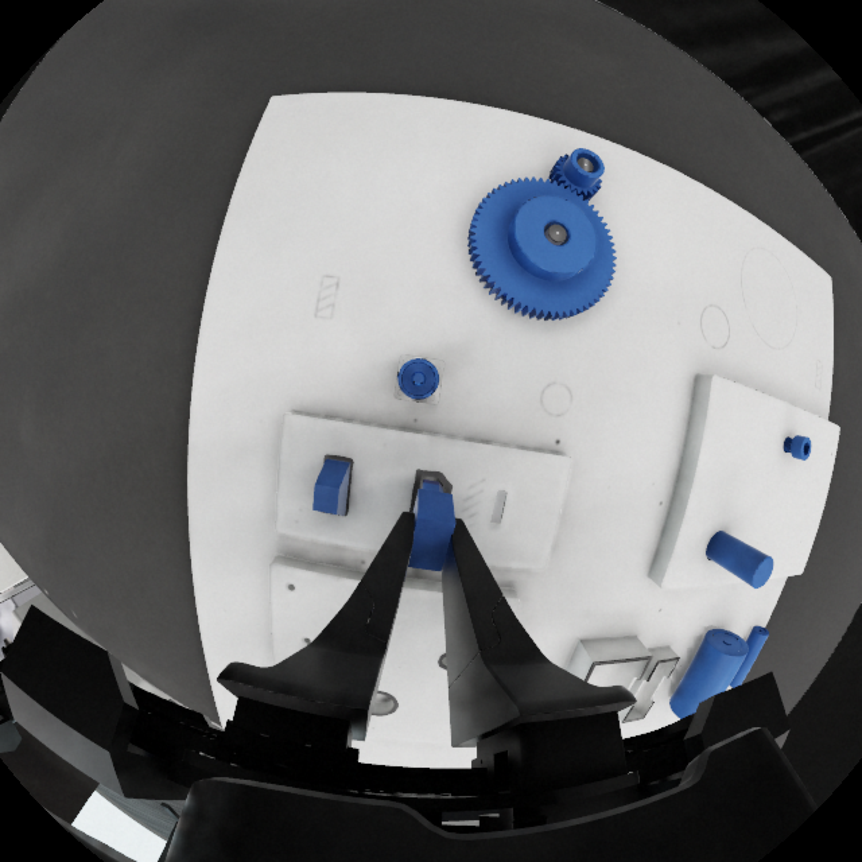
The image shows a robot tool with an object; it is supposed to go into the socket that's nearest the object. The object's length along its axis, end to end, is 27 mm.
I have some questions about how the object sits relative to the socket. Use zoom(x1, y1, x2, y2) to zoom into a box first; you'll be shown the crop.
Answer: zoom(330, 420, 470, 560)
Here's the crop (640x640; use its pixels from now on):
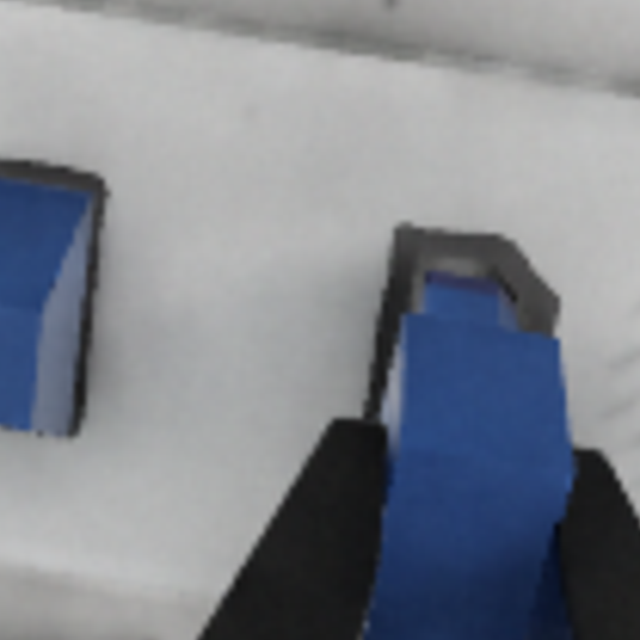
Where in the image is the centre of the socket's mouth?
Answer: (460, 366)
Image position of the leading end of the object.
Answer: (453, 362)
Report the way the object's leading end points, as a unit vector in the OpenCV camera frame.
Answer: [-0.01, -0.40, 0.92]
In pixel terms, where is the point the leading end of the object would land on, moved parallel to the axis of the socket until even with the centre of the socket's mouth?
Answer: (452, 349)
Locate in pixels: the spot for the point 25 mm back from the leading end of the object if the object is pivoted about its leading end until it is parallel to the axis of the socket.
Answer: (461, 471)
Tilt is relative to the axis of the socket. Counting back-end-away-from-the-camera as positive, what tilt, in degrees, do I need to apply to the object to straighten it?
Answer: -16.5 degrees
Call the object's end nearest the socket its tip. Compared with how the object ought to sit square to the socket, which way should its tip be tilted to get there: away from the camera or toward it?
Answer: Away from the camera
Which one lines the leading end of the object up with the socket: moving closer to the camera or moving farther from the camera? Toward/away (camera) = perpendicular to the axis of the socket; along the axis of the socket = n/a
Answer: Farther
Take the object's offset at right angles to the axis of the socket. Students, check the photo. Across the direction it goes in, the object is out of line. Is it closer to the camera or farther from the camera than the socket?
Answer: Closer
